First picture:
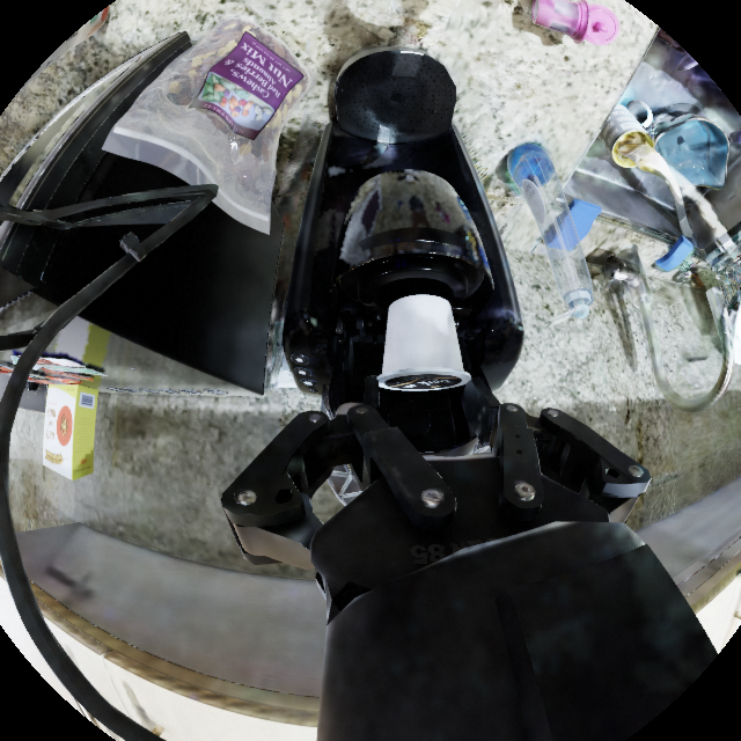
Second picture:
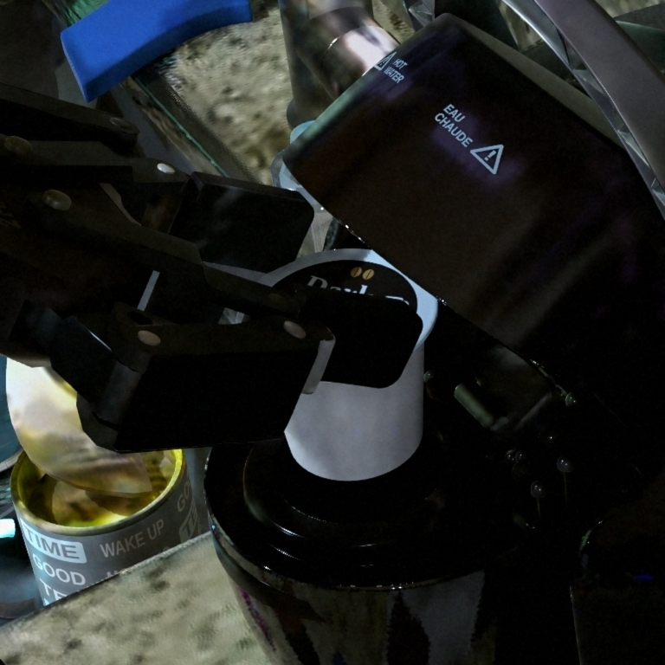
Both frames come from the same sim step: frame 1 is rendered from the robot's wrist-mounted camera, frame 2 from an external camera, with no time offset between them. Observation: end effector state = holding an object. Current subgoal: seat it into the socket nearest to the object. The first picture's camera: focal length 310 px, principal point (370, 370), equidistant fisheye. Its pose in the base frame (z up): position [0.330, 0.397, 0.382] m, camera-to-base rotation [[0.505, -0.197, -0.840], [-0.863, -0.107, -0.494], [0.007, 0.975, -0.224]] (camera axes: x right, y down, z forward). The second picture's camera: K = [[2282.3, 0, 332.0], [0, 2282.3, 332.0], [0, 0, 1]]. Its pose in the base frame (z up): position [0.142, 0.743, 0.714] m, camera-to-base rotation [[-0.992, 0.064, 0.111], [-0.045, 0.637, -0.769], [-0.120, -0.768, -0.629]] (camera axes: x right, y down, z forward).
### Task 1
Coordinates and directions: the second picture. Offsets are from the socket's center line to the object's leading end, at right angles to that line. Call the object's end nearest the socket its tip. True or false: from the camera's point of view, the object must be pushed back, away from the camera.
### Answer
False
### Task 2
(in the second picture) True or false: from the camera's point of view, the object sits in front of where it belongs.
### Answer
False
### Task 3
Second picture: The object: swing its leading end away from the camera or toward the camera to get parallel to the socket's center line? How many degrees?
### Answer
0°
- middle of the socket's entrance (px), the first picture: (413, 297)
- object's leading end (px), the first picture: (419, 308)
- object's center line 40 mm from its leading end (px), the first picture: (423, 377)
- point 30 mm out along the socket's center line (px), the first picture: (416, 347)
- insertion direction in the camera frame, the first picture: [-0.01, -0.97, 0.22]
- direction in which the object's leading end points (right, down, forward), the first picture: [0.00, -0.97, 0.23]
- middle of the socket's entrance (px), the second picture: (360, 461)
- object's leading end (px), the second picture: (355, 434)
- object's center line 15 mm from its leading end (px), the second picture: (349, 392)
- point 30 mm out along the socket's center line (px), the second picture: (347, 377)
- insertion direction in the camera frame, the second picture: [0.12, 0.77, 0.63]
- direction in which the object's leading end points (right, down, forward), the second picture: [0.12, 0.76, 0.64]
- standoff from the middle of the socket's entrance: 6.5 mm
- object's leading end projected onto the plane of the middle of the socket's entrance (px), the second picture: (358, 452)
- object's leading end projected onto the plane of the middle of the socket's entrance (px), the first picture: (419, 298)
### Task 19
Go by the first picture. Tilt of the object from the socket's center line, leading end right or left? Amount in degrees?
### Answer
0°
